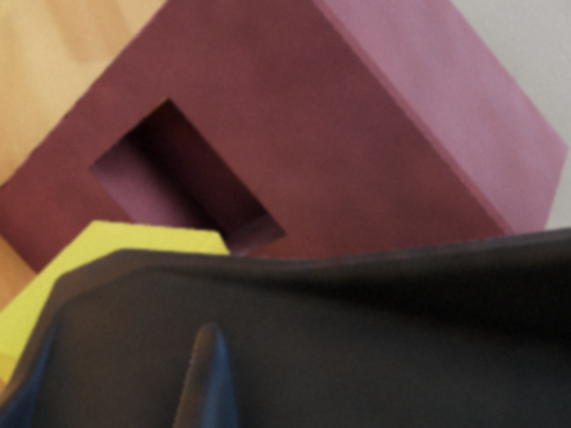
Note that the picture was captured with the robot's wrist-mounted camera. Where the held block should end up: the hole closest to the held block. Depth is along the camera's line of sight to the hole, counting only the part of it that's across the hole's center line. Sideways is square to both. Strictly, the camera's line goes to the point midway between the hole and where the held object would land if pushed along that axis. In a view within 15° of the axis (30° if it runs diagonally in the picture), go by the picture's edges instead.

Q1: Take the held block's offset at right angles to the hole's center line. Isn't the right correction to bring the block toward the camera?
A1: No
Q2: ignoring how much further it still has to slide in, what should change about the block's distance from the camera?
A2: make it farther
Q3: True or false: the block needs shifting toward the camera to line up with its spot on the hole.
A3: False
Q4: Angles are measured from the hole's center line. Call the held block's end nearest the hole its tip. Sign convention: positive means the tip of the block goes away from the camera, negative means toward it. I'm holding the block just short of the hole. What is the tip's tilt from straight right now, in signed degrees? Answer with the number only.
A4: -7
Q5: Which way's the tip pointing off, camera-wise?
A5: Toward the camera.
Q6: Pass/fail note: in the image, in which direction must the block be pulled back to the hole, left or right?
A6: Left
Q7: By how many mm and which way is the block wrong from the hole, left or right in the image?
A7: 12.3 mm right
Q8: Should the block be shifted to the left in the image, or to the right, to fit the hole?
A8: It should be shifted to the left.
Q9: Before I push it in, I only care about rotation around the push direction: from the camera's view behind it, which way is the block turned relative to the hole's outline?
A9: Clockwise
